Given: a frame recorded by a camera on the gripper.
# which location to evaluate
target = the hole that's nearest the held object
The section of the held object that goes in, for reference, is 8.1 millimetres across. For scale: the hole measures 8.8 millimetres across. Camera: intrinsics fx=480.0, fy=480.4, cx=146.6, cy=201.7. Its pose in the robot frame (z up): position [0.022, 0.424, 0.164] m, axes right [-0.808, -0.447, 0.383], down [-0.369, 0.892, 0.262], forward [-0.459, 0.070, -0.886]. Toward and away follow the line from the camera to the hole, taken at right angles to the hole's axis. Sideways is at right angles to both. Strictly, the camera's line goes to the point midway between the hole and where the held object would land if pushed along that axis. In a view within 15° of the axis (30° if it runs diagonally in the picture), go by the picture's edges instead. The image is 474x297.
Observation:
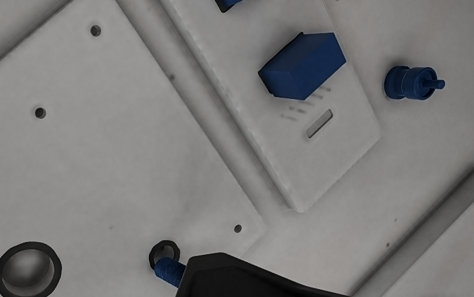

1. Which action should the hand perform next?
Swing the held object's tail end 10° toward the bottom of the picture and 7° nearer to the camera, pivoting on its leading end. Shift the held object 3.1 mm toward the top of the picture. Then guide it straight in.
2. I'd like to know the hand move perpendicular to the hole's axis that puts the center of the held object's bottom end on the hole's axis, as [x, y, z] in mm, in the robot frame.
[-0.8, -3.0, 0.0]
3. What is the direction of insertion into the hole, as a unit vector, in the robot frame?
[0.00, 0.00, -1.00]
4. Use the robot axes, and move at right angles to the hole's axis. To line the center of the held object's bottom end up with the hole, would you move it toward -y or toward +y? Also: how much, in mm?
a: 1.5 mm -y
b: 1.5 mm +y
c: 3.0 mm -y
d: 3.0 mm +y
c
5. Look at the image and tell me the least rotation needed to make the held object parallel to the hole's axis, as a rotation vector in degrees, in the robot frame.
[-8, 9, 0]
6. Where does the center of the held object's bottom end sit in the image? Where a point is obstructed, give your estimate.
(163, 266)
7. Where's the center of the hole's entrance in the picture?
(164, 256)
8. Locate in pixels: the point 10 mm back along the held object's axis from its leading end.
(180, 275)
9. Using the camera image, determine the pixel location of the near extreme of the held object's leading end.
(156, 260)
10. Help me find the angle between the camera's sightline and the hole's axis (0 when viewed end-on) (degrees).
33
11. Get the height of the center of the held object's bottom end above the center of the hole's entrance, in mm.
3.5
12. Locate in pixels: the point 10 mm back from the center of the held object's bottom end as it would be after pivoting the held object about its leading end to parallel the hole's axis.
(175, 278)
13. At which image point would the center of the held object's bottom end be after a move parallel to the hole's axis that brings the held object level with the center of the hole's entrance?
(159, 263)
